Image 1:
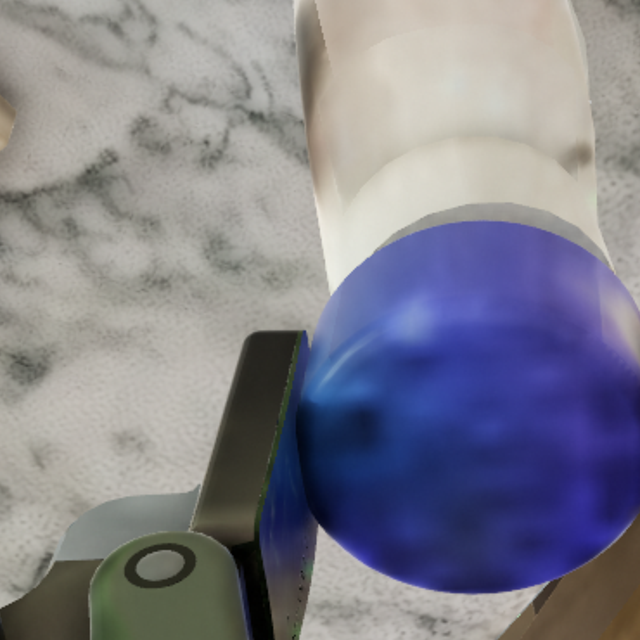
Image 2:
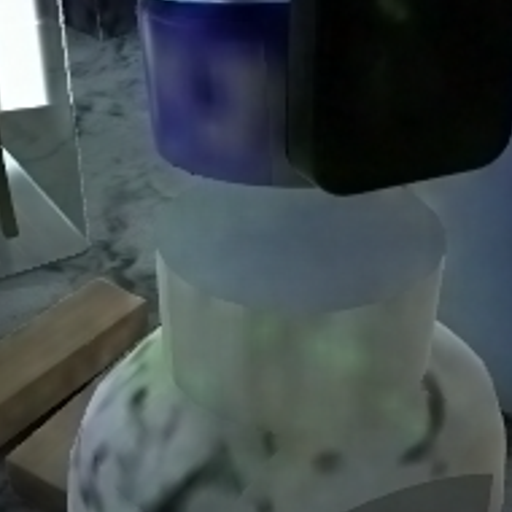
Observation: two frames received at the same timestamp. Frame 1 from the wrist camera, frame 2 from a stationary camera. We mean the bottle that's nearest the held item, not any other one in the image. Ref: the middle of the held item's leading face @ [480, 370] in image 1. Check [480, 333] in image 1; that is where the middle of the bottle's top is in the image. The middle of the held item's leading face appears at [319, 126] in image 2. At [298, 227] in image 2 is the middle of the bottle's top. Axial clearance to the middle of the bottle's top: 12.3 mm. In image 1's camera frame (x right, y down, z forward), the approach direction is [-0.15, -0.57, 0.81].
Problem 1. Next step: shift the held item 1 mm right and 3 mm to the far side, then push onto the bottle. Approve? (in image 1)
Not yet. Tilt the held item's rear end 7.6° right, pivoting on its leading end. Then make that move, and guide it straight on.
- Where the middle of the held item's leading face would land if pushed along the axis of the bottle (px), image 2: [315, 216]
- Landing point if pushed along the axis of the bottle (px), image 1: [466, 313]
